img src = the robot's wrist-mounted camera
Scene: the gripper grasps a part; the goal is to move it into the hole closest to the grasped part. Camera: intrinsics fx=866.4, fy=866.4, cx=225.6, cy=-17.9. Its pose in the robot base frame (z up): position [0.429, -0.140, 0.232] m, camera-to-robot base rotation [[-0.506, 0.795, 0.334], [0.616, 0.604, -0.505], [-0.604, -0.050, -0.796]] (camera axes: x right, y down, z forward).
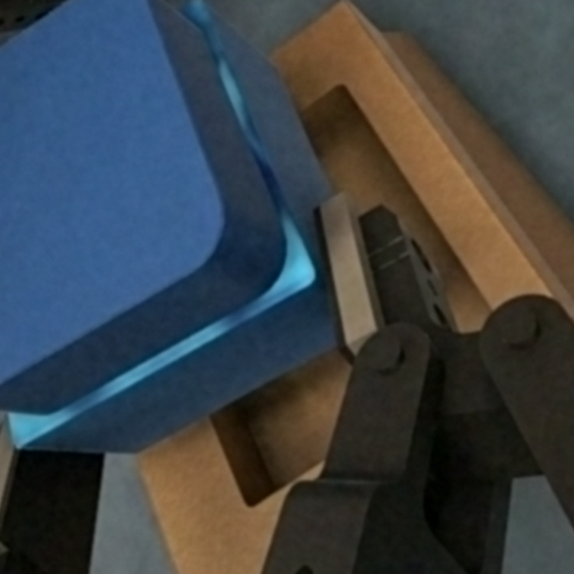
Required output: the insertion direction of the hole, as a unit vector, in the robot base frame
[0.33, 0.13, -0.93]

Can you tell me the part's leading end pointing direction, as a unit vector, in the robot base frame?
[0.37, 0.17, -0.91]

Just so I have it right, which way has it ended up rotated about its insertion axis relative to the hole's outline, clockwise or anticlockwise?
Clockwise

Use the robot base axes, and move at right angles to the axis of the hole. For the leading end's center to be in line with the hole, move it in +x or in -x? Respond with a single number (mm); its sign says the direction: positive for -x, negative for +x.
8.2

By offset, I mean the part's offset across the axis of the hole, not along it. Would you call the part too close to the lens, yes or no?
No

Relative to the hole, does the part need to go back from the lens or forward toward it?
Forward toward the lens, 17.3 mm.

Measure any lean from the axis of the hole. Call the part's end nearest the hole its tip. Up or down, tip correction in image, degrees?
Up 3°

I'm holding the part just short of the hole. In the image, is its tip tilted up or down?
Down

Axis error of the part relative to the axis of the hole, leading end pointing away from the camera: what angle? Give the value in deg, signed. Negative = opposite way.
0
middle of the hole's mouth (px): (298, 280)
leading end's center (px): (207, 245)
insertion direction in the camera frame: [0.48, 0.39, 0.79]
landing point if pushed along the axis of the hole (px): (235, 253)
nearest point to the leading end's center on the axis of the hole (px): (272, 272)
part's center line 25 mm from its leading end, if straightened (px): (144, 226)
